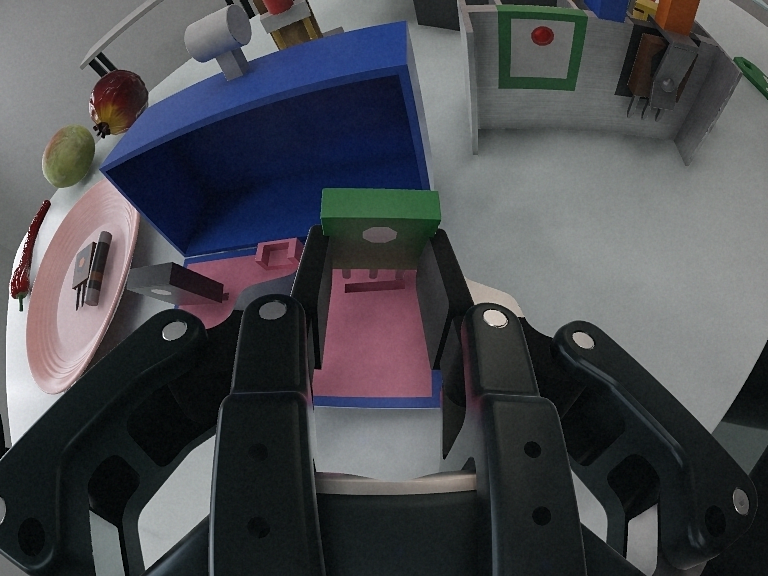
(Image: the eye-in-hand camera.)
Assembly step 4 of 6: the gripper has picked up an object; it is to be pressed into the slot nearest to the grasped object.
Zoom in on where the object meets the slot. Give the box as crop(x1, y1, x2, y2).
crop(190, 140, 430, 380)
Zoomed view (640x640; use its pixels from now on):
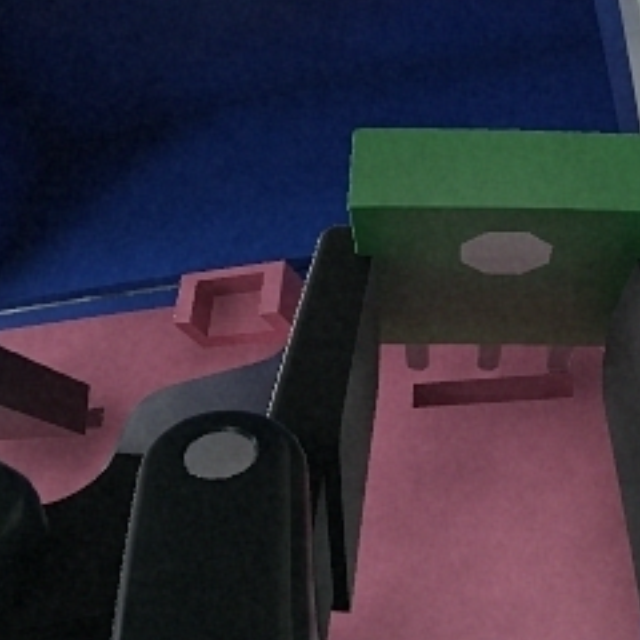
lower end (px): (486, 367)
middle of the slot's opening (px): (491, 390)
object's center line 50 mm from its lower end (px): (508, 189)
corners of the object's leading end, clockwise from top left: (413, 361), (559, 362), (560, 374), (412, 373)
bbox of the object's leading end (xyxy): [412, 361, 560, 374]
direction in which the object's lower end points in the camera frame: [-0.07, 0.32, 0.94]
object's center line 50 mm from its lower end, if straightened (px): (362, 180)
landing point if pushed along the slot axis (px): (492, 376)
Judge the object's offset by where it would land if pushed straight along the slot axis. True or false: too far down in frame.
False
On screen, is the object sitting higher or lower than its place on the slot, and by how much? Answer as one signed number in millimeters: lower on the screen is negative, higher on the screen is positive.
+2.2 mm
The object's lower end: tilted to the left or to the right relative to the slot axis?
left
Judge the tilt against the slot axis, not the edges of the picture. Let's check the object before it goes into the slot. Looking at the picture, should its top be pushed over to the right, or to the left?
Left
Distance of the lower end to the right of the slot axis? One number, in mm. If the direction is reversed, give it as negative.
0.1
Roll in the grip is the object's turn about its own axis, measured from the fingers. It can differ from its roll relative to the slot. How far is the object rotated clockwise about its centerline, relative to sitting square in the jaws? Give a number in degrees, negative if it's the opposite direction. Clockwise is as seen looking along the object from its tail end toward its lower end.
-1.9
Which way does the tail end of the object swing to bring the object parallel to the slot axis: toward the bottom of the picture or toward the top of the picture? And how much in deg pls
up, 2.3°
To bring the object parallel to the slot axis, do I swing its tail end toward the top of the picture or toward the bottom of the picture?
up
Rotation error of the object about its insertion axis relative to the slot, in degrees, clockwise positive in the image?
-1.9
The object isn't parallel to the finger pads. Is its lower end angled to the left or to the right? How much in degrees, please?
right, 1.1°
